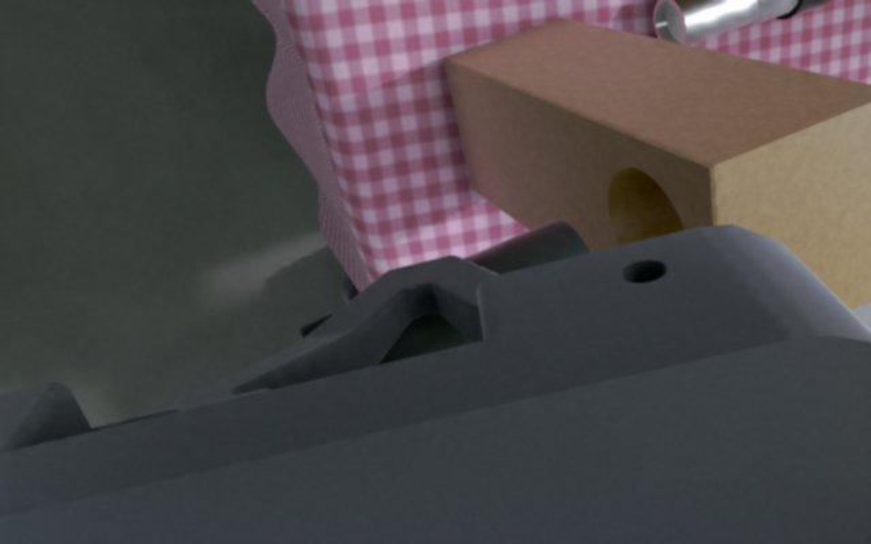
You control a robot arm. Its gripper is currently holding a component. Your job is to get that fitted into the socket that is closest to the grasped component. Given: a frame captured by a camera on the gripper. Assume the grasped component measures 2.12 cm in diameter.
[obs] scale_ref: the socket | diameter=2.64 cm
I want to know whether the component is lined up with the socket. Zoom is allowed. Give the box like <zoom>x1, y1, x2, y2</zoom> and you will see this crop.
<zoom>340, 0, 810, 470</zoom>
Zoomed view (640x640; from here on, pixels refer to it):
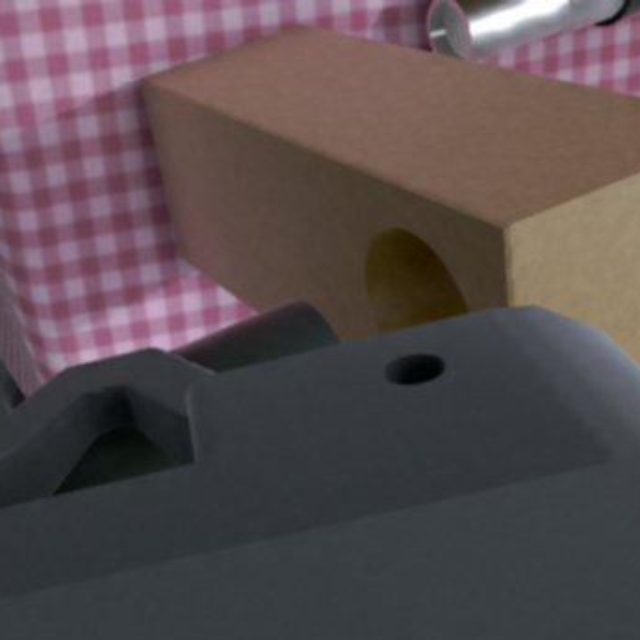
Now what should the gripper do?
Shift the component 3.1 mm toward the viewer. Then slide it straight in.
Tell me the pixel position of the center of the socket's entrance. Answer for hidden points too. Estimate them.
(417, 314)
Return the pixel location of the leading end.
(319, 367)
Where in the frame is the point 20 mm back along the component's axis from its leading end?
(195, 422)
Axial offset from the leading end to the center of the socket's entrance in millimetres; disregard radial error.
15.8 mm
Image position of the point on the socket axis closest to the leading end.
(322, 353)
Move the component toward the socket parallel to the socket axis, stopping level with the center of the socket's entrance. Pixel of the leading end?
(412, 328)
